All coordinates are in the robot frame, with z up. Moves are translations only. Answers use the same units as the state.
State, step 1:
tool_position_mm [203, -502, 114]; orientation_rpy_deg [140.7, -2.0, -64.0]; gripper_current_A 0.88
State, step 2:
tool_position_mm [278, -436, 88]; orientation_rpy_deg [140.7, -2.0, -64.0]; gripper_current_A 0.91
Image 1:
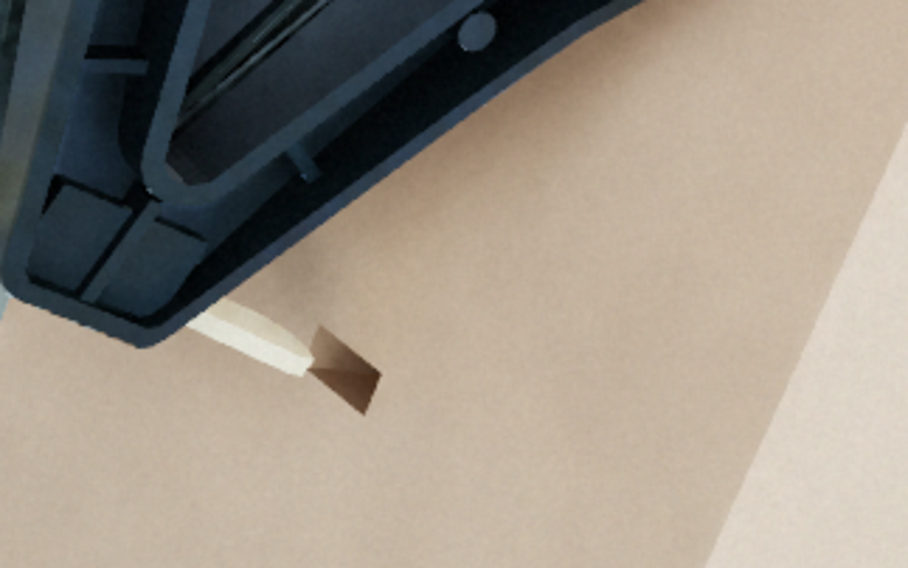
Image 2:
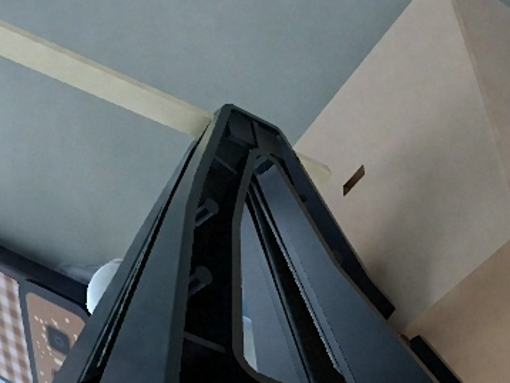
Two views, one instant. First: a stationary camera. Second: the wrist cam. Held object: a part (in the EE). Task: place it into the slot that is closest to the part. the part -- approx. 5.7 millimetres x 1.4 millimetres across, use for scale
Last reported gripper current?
0.91 A
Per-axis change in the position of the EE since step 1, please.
[75, 66, -26]
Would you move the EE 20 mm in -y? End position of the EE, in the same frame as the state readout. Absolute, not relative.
[278, -456, 88]
